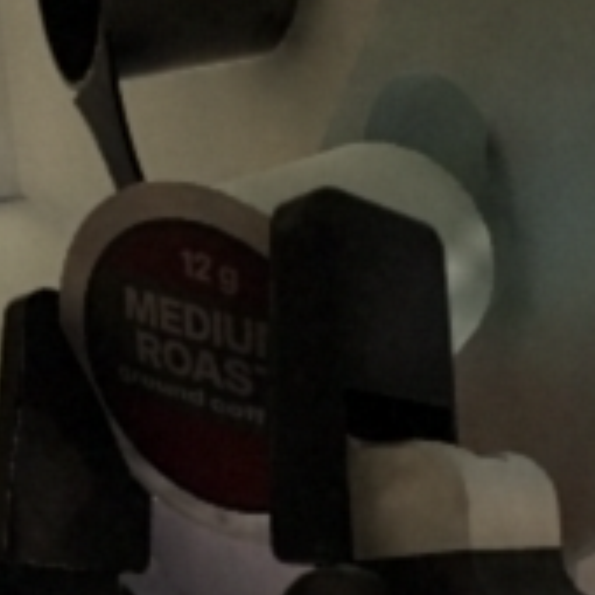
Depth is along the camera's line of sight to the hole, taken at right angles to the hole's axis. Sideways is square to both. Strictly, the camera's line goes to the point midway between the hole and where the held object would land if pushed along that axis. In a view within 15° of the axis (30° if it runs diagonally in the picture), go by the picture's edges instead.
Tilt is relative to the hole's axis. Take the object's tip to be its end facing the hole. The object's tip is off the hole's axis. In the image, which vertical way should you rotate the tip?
Down
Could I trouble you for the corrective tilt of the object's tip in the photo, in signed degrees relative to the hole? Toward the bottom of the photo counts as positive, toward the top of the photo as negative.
+11°
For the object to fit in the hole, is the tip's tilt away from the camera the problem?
Yes
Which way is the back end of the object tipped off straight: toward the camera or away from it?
The back end is tipped toward the camera.
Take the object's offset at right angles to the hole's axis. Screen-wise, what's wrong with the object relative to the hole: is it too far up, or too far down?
It's too far down on the screen.
